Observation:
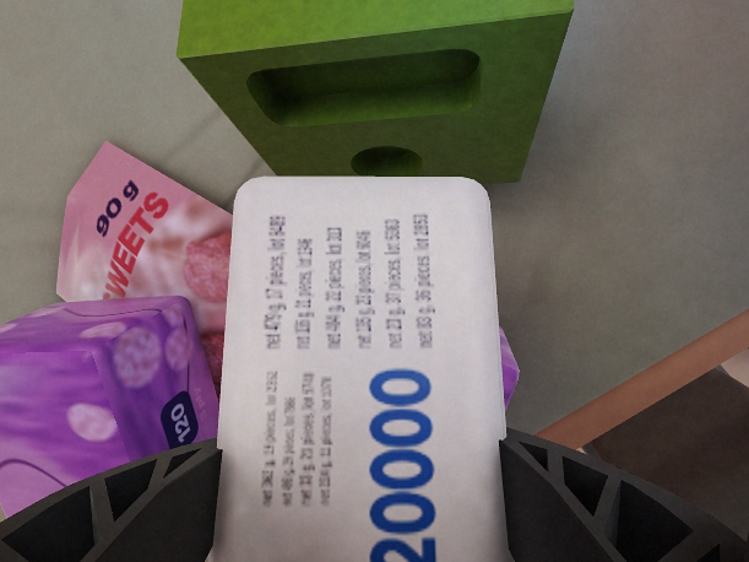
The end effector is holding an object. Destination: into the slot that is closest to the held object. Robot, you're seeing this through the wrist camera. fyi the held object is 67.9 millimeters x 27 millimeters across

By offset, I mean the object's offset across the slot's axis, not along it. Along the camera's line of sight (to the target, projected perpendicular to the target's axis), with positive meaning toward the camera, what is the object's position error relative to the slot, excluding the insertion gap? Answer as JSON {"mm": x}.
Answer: {"mm": 3.8}
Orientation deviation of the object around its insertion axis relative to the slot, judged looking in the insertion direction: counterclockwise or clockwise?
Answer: clockwise
